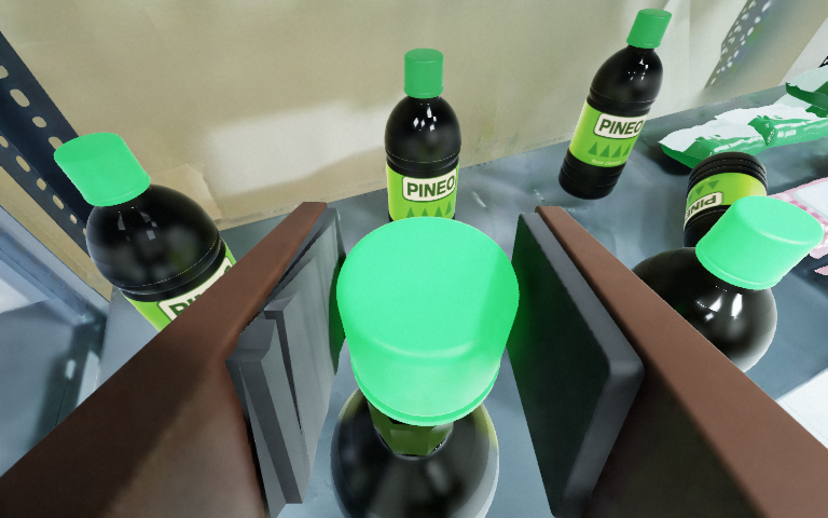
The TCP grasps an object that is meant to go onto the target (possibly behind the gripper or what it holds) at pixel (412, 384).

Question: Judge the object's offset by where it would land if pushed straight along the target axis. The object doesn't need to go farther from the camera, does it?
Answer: Yes, it does.

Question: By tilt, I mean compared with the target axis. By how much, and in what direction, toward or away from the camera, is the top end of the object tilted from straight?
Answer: 2.0° toward the camera

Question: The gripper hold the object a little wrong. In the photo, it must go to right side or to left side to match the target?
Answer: Left side

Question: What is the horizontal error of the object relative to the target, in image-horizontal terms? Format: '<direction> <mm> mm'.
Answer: right 2.8 mm

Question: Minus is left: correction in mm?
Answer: -2.8 mm
